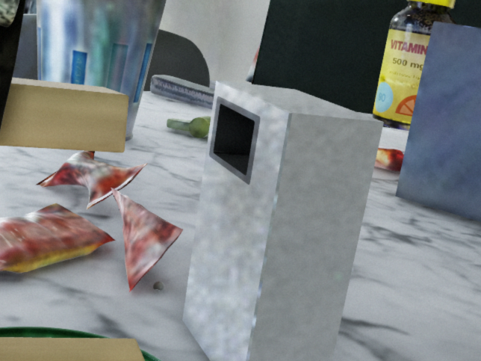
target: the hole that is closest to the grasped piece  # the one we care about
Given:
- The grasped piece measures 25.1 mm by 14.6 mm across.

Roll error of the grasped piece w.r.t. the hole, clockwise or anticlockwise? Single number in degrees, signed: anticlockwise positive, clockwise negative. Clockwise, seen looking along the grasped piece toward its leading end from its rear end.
5
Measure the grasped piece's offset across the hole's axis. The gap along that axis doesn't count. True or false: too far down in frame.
False
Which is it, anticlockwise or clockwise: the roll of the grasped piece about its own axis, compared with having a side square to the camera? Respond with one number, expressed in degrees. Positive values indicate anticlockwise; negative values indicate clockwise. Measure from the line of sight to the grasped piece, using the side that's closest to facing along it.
-6
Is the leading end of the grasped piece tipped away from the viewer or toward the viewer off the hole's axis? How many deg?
1° away
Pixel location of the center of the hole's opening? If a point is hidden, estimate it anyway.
(232, 138)
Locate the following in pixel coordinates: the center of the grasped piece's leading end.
(114, 118)
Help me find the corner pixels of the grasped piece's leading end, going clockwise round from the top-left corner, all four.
(105, 87), (129, 95), (124, 153), (101, 138)
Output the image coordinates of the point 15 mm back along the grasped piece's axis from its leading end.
(56, 113)
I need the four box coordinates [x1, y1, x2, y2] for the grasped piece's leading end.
[101, 87, 129, 153]
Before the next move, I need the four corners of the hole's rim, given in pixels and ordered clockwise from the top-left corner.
(220, 103), (254, 121), (246, 176), (213, 152)
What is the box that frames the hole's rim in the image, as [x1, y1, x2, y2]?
[213, 103, 254, 176]
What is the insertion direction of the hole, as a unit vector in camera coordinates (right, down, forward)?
[0.88, 0.02, 0.47]
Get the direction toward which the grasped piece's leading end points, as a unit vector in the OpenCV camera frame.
[0.88, 0.01, 0.48]
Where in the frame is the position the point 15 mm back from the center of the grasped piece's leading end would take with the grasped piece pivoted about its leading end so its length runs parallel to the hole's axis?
(56, 113)
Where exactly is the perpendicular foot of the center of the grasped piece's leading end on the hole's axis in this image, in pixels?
(114, 128)
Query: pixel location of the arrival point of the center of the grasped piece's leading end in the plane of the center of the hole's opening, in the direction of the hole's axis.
(232, 128)
